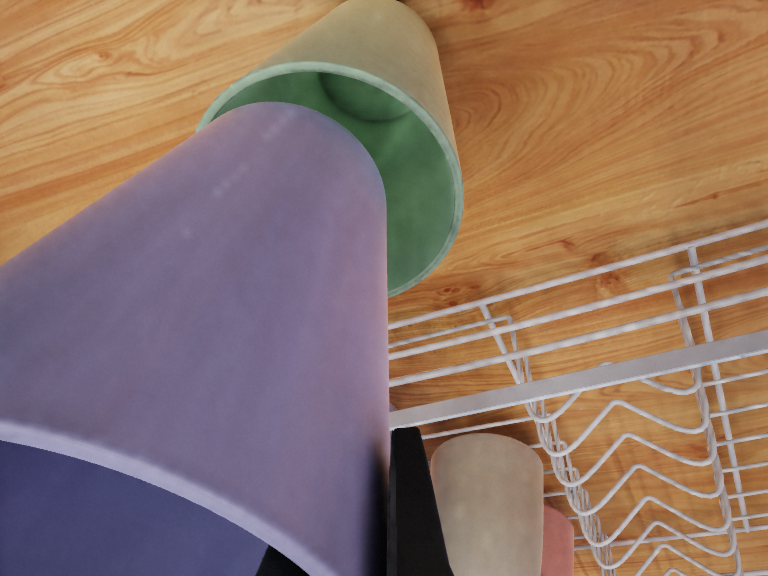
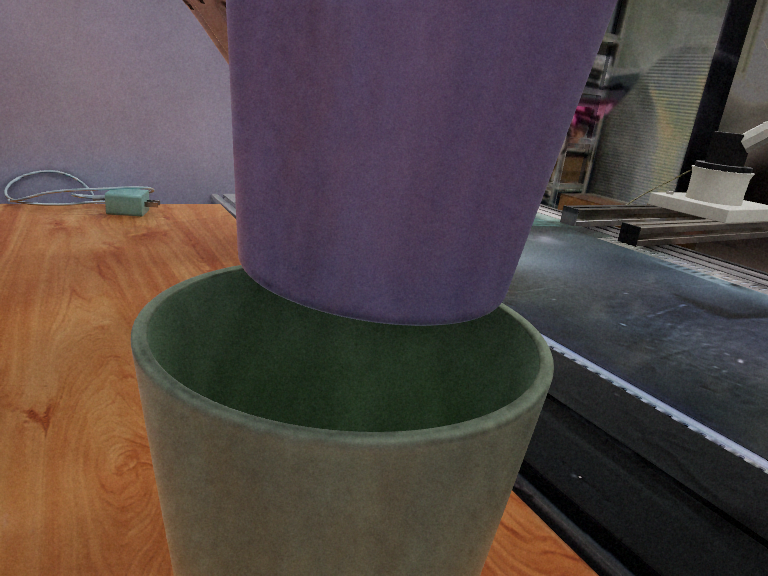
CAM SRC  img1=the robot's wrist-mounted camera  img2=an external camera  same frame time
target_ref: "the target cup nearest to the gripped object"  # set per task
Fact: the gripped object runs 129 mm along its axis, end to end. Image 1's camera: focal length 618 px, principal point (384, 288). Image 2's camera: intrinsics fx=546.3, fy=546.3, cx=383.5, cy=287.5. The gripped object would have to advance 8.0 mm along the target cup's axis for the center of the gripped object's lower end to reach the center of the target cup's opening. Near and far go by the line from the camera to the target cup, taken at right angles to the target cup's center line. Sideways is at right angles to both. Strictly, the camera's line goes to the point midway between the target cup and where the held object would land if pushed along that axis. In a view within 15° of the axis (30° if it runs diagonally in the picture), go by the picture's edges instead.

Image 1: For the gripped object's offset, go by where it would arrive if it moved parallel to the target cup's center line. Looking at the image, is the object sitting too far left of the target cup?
Yes

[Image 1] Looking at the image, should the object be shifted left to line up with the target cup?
No

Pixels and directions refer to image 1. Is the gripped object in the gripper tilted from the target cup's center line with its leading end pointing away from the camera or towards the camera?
away

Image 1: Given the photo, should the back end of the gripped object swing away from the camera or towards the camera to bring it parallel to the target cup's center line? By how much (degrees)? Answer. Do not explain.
away, 3°

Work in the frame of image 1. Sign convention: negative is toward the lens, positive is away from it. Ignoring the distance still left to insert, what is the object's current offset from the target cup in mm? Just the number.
-0.8

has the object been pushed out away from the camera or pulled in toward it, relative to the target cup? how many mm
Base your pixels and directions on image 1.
pulled in toward the camera, 0.8 mm
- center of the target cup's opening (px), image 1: (324, 200)
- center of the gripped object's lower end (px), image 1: (287, 198)
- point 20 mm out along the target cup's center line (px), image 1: (311, 235)
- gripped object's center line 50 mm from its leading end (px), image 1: (239, 295)
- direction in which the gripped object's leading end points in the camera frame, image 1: [0.10, -0.58, 0.81]
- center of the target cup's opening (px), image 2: (349, 320)
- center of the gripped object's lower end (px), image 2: (372, 273)
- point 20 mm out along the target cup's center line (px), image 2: (357, 231)
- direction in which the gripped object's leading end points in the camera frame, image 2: [-0.16, 0.93, 0.34]
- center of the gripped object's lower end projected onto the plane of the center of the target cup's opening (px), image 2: (369, 305)
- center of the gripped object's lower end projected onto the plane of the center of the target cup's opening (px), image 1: (293, 185)
